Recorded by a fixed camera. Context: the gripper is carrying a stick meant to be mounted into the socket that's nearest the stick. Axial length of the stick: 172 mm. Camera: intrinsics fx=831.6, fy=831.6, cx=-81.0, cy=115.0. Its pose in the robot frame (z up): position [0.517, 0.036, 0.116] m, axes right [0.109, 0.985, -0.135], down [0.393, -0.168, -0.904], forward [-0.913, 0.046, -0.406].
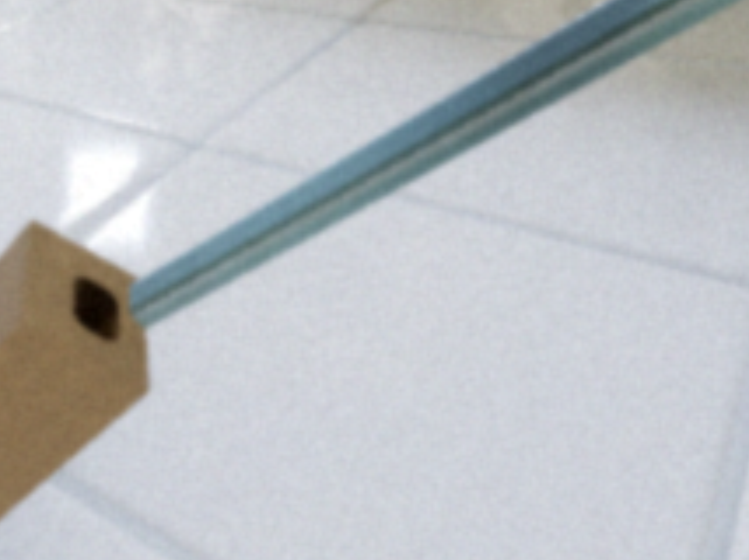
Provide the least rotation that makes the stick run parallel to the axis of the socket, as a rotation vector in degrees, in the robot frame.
[11, -6, 0]
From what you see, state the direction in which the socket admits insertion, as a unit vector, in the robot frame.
[-0.26, -0.55, -0.79]
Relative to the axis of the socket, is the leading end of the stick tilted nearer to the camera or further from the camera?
Nearer
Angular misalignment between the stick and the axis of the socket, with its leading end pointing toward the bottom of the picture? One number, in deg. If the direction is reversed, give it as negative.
-11.6
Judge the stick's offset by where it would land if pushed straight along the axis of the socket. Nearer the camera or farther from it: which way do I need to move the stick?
Farther from it.
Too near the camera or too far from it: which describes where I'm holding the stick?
Too near the camera.
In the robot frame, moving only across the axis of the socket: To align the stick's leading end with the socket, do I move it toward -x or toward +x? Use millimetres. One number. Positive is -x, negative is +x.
2.5
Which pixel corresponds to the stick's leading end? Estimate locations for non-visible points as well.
(139, 306)
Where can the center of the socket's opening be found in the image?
(96, 308)
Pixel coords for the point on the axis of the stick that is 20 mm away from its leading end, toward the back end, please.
(339, 190)
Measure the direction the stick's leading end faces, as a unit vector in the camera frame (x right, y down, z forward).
[-0.63, 0.57, 0.53]
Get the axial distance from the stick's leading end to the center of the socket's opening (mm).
4.5 mm
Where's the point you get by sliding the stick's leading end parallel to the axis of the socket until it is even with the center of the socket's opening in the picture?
(110, 334)
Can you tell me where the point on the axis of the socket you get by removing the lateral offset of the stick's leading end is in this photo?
(125, 280)
